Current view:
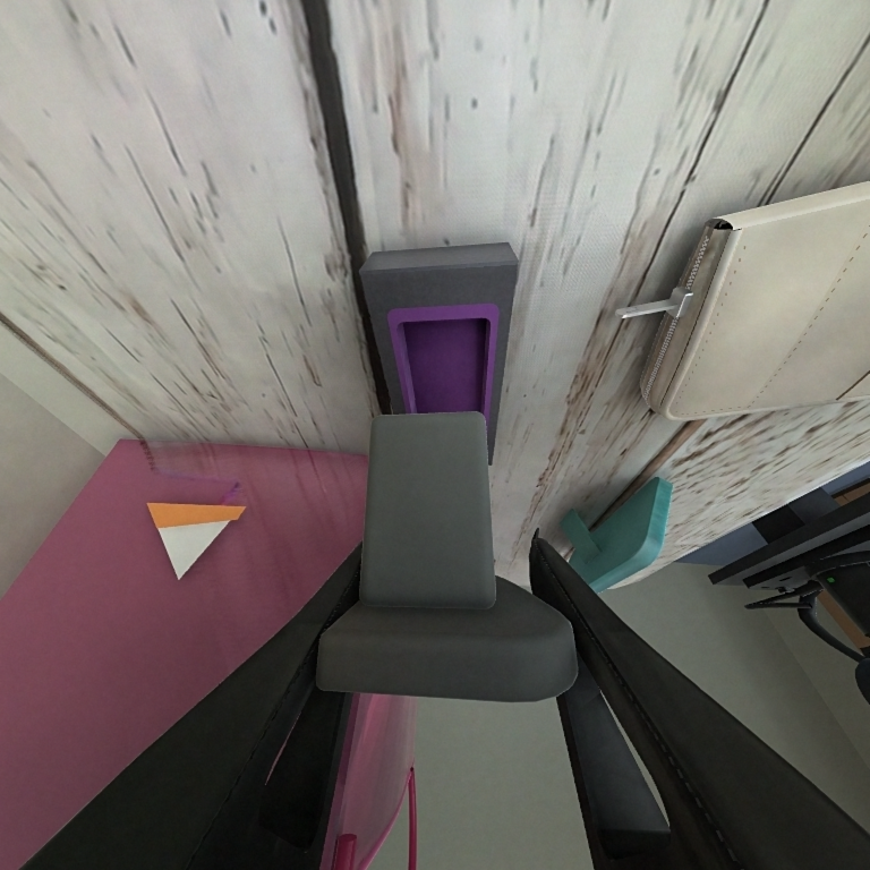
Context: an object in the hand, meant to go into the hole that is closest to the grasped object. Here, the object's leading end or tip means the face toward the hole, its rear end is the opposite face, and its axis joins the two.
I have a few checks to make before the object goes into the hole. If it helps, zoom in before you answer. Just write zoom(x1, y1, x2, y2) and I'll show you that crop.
zoom(240, 230, 720, 710)
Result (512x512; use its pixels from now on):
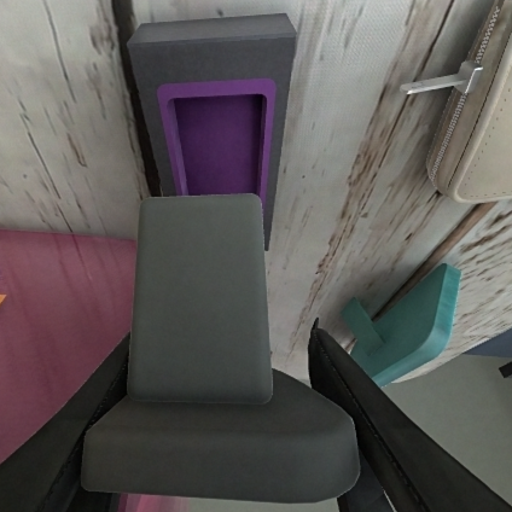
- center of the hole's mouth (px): (219,173)
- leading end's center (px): (209,225)
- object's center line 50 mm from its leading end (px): (210,366)
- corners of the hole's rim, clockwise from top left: (165,98), (267,93), (257,226), (188,227)
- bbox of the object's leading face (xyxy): [139, 190, 260, 244]
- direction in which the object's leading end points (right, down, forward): [0.00, -0.96, 0.29]
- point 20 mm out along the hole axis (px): (219,203)
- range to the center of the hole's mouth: 13.9 cm
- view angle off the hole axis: 38°
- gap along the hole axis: 33 mm
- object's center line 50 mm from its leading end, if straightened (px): (202,361)
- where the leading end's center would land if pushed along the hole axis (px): (212,173)

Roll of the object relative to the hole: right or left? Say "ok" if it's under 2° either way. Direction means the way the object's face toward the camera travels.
ok

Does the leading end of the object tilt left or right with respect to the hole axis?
left

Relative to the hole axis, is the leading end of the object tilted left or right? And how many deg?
left, 3°

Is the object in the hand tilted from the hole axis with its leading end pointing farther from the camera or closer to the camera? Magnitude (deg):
closer, 27°

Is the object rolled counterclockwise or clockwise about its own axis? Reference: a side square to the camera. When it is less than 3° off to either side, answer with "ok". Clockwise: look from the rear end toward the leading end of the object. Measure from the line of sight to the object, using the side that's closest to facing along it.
counterclockwise
